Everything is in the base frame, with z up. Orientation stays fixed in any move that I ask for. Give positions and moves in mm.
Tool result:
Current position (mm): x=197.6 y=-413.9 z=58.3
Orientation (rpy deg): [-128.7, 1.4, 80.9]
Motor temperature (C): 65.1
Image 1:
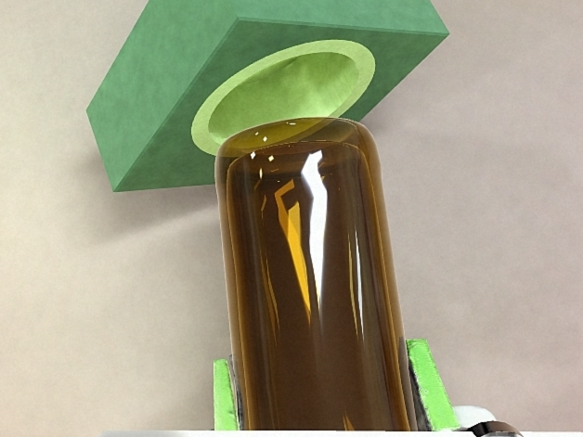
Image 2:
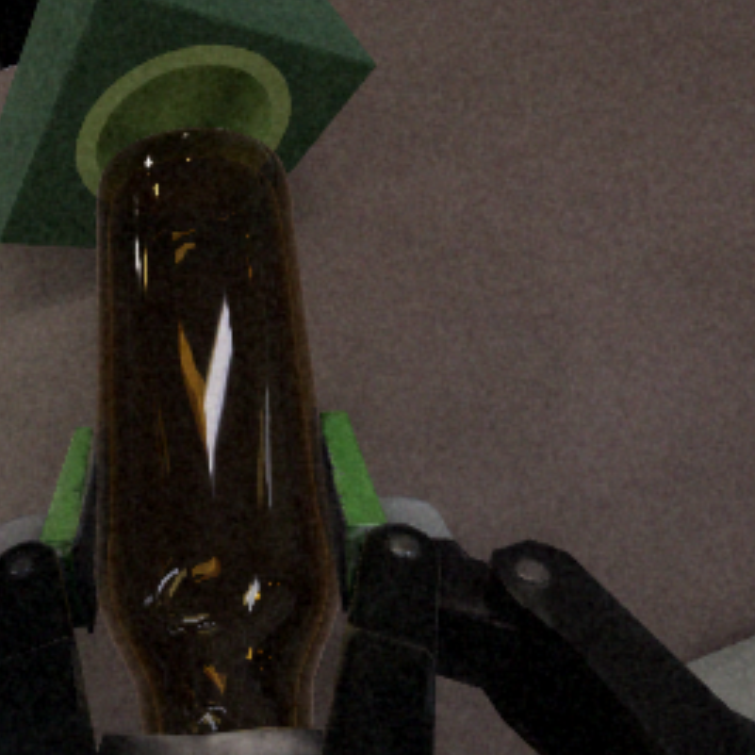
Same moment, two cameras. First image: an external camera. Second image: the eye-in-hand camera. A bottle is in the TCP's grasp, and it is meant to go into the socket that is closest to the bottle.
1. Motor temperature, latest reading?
65.1 C
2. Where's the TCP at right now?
x=197.6 y=-413.9 z=58.3
